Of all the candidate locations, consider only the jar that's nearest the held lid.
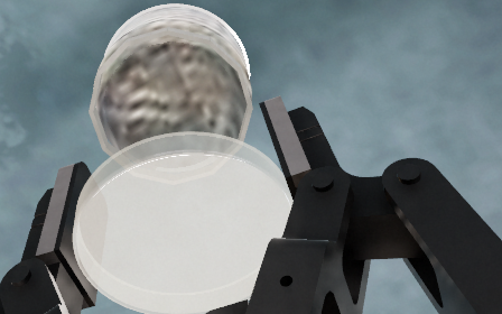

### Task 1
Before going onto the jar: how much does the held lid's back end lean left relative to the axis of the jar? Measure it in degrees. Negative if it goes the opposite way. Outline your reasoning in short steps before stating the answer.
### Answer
Leading end at (185, 220)
10 mm back along its center line: (188, 248)
If it were straight, that would be at (184, 241)
The difference has a component of 4.2 px right
At about 3.93 px/mm, that's 4.2 / 3.93 = 1.1 mm
Its back end leans asin(1.1 / 10) = 6° that way, so its leading end points left
Final answer: -6
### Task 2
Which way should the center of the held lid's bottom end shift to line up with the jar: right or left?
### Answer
left
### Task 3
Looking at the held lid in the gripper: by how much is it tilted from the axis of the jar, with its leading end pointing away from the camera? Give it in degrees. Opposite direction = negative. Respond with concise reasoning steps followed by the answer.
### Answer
Leading end at (185, 220)
10 mm back along its center line: (188, 248)
If it were straight, that would be at (184, 241)
The difference has a component of 7.9 px away from the camera
At about 3.48 px/mm, that's 7.9 / 3.48 = 2.3 mm
Its back end leans asin(2.3 / 10) = 13° that way, so its leading end points towards the camera
Final answer: -13
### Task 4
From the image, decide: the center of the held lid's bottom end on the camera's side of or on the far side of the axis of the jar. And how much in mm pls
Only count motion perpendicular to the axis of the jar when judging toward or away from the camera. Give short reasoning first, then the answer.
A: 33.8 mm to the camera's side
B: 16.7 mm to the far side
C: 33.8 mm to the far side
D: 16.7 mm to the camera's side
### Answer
Leading end at (185, 220), jar at (170, 110)
Gap along the axis ≈ 36.9 mm
Pushed straight on, it lands at (189, 160)
Its miss has a component of 48.2 px away from the camera
Scale that way ≈ 2.88 px/mm
Offset = 48.2 / 2.88 = 16.7 mm
Final answer: B
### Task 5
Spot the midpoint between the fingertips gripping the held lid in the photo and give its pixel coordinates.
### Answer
(180, 158)
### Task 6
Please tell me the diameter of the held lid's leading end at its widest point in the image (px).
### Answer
218 px
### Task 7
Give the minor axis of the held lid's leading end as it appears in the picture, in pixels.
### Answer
162 px
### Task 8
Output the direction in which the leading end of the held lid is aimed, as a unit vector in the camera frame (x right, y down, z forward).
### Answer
[-0.08, -0.48, 0.88]
